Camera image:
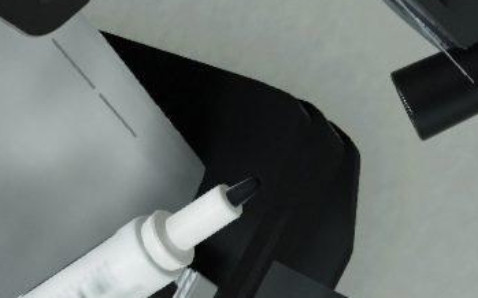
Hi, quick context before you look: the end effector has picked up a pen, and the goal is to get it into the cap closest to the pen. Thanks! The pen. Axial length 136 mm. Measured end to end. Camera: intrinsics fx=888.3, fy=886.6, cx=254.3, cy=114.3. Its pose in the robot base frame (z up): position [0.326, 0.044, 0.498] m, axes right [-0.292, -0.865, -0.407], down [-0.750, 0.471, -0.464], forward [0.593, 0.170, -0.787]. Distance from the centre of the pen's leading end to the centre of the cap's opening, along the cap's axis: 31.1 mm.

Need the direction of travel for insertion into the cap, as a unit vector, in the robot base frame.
[-0.02, -1.00, -0.06]
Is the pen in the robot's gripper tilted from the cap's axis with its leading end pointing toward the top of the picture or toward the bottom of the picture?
up
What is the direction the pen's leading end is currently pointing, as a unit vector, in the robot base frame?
[-0.03, -0.98, 0.20]
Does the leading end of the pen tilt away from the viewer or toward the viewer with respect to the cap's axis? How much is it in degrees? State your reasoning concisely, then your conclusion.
If it were straight, the pen would be seen about 99° from end-on
It's seen about 112° from end-on
Its back end leans 112 - 99 = 13° away from the viewer, so its leading end points toward the viewer
Answer: 13° toward
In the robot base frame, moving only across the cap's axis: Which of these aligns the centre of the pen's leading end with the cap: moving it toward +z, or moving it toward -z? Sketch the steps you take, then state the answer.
Move toward the bottom of the picture ≈ -0.9 mm, along [-0.84, 0.05, -0.54]
Move away from the viewer ≈ -1.4 mm, along [0.54, 0.04, -0.84]
z: -0.9 × -0.54 + -1.4 × -0.84 = 1.7 mm
Answer: +z
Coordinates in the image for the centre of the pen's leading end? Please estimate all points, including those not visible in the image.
(260, 180)
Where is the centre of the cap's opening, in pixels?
(405, 107)
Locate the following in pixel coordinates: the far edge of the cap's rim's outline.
(405, 107)
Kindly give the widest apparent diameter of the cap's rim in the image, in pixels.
62
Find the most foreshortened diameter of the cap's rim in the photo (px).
1
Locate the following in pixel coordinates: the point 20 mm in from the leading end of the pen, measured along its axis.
(183, 230)
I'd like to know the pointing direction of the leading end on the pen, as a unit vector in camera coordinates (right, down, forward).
[0.78, -0.53, -0.34]
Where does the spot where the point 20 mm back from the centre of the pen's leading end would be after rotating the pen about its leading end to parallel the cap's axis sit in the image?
(169, 222)
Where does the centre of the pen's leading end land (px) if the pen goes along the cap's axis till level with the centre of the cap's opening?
(407, 111)
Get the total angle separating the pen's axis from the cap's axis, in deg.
15
